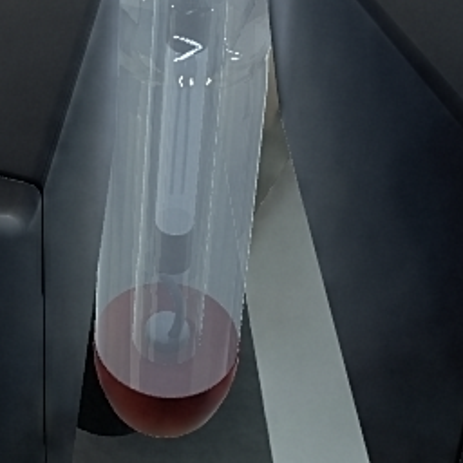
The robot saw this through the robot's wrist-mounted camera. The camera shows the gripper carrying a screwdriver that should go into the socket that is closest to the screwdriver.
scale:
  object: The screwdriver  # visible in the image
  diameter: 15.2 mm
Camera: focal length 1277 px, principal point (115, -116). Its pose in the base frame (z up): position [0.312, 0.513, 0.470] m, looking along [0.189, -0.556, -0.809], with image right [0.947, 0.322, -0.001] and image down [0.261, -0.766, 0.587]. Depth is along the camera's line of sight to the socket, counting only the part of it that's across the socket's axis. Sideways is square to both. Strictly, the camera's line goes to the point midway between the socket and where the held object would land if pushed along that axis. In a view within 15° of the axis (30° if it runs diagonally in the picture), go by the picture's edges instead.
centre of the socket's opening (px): (100, 372)
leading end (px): (162, 393)
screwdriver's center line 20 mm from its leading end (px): (172, 257)
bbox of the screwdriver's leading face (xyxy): [104, 346, 220, 444]
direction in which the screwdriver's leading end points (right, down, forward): [-0.03, 0.87, 0.49]
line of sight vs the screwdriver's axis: 39°
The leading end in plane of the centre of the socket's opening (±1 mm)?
no
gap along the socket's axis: 15.2 mm
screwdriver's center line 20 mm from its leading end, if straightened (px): (232, 282)
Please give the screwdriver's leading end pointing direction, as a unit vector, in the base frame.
[0.29, -0.95, 0.12]
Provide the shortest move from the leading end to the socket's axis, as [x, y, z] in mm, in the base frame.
[-2.1, 0.0, -11.5]
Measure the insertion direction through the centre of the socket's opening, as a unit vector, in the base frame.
[0.00, -1.00, 0.00]
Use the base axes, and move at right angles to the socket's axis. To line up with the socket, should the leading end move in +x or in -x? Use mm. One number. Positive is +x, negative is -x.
-2.1
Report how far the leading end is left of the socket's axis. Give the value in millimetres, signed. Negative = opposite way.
-7.1
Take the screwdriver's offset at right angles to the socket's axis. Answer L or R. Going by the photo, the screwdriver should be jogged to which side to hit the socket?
L
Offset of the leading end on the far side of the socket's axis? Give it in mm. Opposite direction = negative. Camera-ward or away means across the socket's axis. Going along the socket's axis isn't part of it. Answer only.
-9.2
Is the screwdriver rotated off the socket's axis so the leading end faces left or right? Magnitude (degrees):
18° right
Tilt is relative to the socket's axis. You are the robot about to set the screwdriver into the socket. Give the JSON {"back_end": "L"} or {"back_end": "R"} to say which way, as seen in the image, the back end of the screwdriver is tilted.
{"back_end": "L"}
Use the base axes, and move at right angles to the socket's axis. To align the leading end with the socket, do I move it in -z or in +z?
-z
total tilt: 18°
